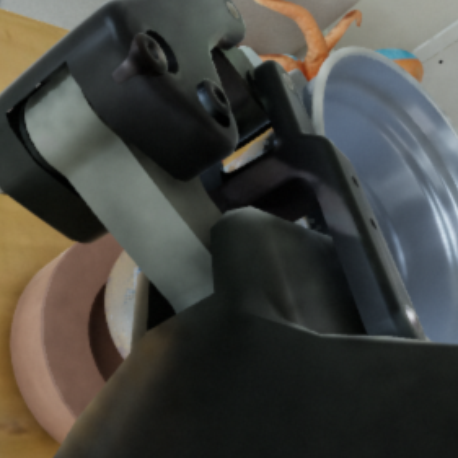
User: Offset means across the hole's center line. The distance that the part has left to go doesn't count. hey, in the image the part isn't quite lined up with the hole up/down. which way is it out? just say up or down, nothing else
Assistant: up
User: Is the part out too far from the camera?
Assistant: No
